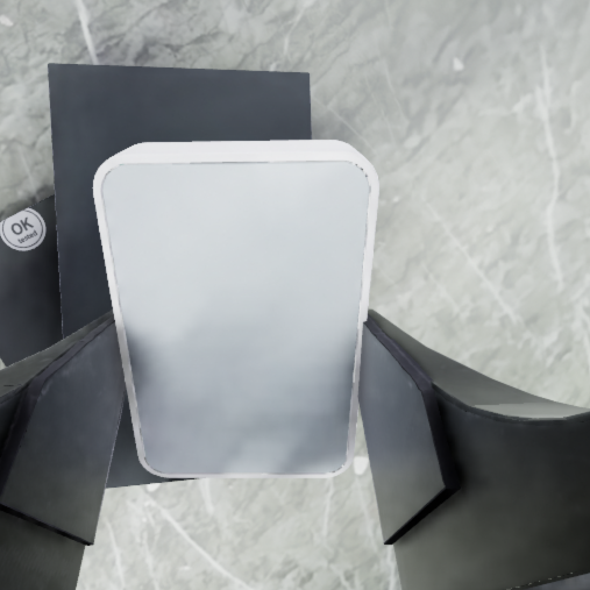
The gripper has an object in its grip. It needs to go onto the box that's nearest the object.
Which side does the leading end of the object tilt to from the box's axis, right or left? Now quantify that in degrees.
10 degrees right
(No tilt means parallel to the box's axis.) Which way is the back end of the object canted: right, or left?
It's canted left.
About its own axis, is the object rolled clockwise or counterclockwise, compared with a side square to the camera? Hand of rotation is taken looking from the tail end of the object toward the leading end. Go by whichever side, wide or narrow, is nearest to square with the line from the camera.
counterclockwise
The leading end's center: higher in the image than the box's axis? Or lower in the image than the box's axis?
lower
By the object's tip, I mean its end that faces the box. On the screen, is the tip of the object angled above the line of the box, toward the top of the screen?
Yes
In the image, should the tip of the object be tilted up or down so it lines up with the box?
down
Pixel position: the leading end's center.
(244, 306)
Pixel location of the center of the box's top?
(193, 277)
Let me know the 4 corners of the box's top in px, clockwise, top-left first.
(45, 61), (310, 70), (323, 467), (70, 493)
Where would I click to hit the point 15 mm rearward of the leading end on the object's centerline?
(242, 329)
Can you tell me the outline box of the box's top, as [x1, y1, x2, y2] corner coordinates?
[45, 61, 323, 493]
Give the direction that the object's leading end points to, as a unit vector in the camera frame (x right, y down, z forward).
[0.02, -0.45, 0.89]
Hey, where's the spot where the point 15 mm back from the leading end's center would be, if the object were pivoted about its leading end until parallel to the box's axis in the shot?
(251, 308)
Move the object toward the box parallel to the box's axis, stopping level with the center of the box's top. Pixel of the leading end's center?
(231, 302)
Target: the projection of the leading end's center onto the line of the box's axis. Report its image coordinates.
(198, 275)
